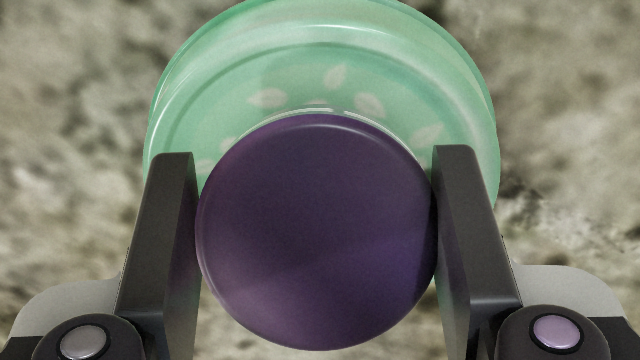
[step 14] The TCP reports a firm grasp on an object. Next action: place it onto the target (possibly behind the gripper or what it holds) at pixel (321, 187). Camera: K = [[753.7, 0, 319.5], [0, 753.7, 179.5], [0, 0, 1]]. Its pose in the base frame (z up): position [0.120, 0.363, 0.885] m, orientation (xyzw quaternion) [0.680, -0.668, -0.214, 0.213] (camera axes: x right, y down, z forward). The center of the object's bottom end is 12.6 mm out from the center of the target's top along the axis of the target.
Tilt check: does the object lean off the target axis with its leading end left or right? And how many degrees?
Right, 1°

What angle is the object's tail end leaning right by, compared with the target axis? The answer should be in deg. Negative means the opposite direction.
-1

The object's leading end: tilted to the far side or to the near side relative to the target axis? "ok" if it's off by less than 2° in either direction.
Far side

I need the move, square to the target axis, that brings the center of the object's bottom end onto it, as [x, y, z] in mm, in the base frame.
[-2.9, -0.4, 0.0]

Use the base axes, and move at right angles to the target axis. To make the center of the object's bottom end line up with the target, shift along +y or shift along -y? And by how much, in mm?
-y, 0.4 mm

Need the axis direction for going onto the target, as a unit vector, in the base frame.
[0.00, 0.00, -1.00]

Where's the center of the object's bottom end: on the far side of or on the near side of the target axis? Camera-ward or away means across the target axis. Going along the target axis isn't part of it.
Near side

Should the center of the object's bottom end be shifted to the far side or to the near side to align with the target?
Far side

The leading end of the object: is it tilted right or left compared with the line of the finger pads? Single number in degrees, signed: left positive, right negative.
-1

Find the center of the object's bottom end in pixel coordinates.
[318, 216]

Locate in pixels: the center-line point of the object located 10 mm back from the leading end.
[317, 232]

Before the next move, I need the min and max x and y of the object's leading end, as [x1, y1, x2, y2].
[205, 103, 432, 321]

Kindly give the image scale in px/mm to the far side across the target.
4.3

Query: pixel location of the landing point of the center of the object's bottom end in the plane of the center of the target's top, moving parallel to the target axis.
[319, 175]
